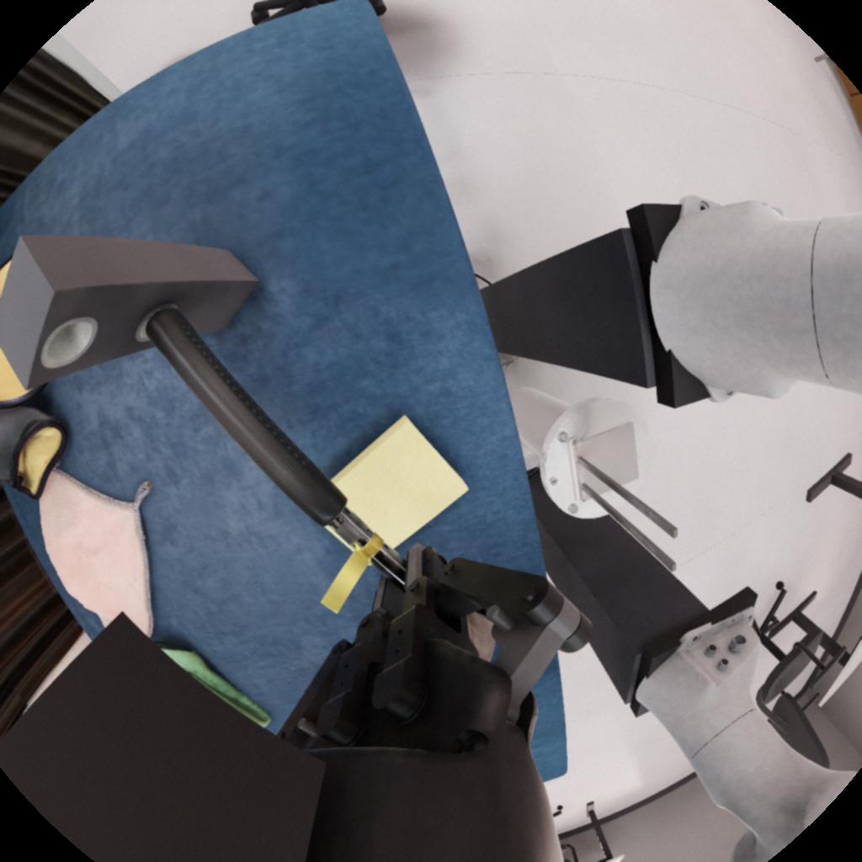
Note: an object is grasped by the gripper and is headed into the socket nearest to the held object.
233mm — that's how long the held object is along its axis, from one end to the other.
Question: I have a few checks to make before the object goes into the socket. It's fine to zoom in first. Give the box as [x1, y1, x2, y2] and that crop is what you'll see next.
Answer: [100, 240, 330, 470]
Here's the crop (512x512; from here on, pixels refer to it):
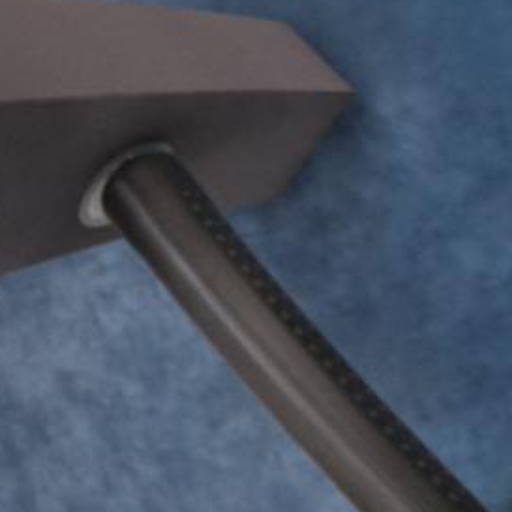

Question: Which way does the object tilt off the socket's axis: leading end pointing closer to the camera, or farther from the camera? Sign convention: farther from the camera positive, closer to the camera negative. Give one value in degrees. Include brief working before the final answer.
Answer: Leading end at (137, 178)
50 mm back along its center line: (264, 335)
If it were straight, that would be at (278, 328)
The difference has a component of 4.4 px closer to the camera
At about 1.05 px/mm, that's 4.4 / 1.05 = 4.2 mm
Its back end leans asin(4.2 / 50) = 5° that way, so its leading end points farther from the camera
Answer: 5

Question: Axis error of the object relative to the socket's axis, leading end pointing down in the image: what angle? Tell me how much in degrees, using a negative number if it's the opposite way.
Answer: -4

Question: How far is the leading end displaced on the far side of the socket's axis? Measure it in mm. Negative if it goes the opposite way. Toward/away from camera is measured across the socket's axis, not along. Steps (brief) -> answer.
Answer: Leading end at (137, 178), socket at (127, 184)
Gap along the axis ≈ 5.4 mm
Pushed straight in, it lands at (124, 163)
Its miss has a component of 16.6 px closer to the camera
Scale that way ≈ 1.88 px/mm
Offset = 16.6 / 1.88 = 8.8 mm
Answer: -8.8

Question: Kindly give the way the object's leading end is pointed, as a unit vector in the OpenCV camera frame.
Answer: [-0.68, -0.71, -0.15]

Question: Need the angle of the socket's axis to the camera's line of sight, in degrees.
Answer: 63
